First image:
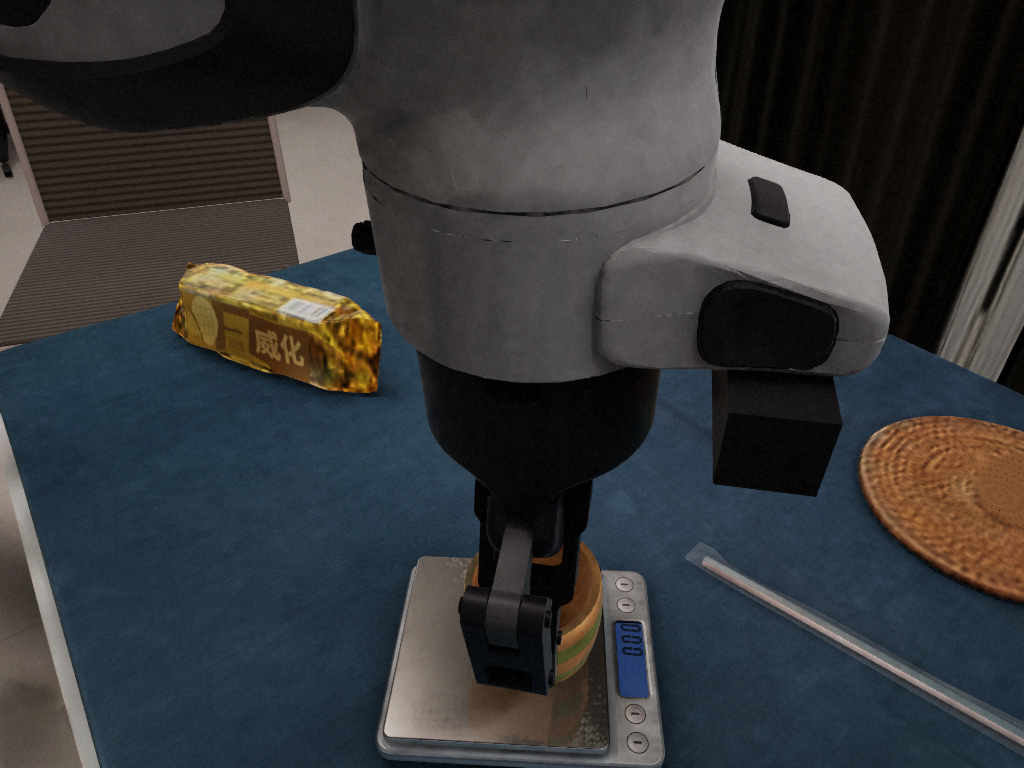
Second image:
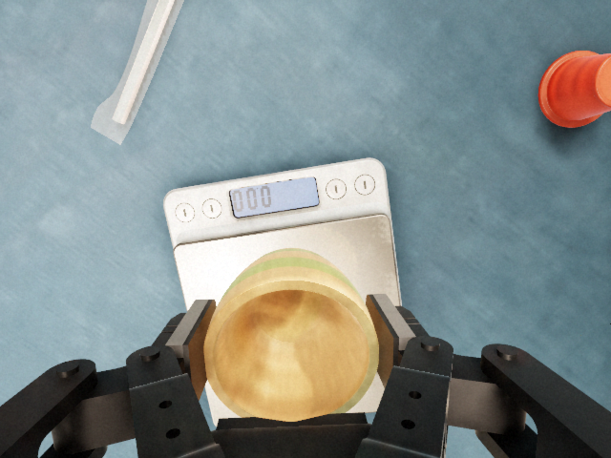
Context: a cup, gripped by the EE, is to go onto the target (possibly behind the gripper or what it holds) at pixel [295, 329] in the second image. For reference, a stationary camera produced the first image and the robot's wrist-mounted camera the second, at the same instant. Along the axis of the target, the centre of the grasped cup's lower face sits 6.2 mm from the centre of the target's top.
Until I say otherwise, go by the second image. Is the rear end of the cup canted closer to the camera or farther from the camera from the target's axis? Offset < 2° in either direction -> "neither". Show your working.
If it were straight, the cup would be seen about 22° from end-on
It's seen about 27° from end-on
Its rear end leans 27 - 22 = 5° farther from the camera, so its leading end points closer to the camera
Final answer: Farther

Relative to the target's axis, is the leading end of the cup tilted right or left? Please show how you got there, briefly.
Leading end at [291, 297]
30 mm back along its center line: [292, 334]
If it were straight, that would be at [284, 328]
The difference has a component of 8.9 px right
At about 2.72 px/mm, that's 8.9 / 2.72 = 3.3 mm
Its rear end leans asin(3.3 / 30) = 6° that way, so its leading end points left
Final answer: Left

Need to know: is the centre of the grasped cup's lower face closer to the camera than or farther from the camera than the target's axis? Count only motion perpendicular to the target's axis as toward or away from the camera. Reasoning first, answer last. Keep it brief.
The second image: leading end at [291, 297], target at [295, 329]
The first image: leading end at [541, 637], target at [502, 640]
Let g be the gap along the axis, d the offset away from the second image's camera, and s the offset to the right in the second image
s ≈ -4.6 mm
In the second image it looks -13.2 mm out along the axis: 0.45 g + 0.89 d + 0.02 s = -13.2
In the first image it looks 18.0 mm across the axis (right is positive): -0.91 d - 0.42 s = 18.0
Solving: g = 5.8 mm, d = -17.7 mm
Final answer: Closer

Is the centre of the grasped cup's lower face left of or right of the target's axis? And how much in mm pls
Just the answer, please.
4.6 mm left
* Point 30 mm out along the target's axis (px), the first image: [501, 600]
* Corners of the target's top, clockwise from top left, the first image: [418, 554], [601, 562], [611, 750], [379, 738]
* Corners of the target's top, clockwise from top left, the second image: [170, 244], [390, 212], [414, 409], [214, 430]
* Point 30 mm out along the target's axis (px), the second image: [289, 364]
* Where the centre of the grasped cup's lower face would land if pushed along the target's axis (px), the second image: [292, 292]
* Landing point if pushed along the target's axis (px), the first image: [541, 645]
